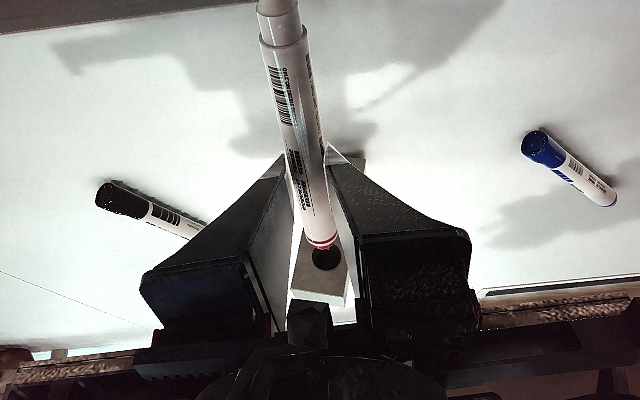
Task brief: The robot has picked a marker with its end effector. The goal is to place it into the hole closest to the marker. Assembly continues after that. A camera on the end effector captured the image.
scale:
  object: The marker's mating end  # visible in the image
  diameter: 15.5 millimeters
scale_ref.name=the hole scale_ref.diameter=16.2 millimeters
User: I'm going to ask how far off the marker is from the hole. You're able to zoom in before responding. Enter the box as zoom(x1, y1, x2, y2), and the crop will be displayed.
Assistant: zoom(240, 170, 410, 340)
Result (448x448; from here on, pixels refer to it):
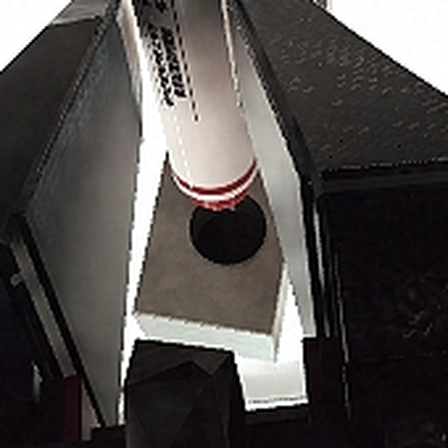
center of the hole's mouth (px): (227, 227)
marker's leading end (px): (218, 183)
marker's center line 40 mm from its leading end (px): (191, 46)
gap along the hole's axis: 35 mm
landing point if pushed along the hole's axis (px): (231, 238)

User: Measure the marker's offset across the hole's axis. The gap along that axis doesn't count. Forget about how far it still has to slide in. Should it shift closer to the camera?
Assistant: No

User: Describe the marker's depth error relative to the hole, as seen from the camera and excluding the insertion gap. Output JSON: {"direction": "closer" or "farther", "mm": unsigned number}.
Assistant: {"direction": "closer", "mm": 3}

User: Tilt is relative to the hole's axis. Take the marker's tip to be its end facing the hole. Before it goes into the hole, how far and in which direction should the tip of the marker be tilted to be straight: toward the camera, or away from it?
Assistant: 13° away from the camera

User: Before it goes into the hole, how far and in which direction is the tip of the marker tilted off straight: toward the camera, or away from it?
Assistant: 13° toward the camera
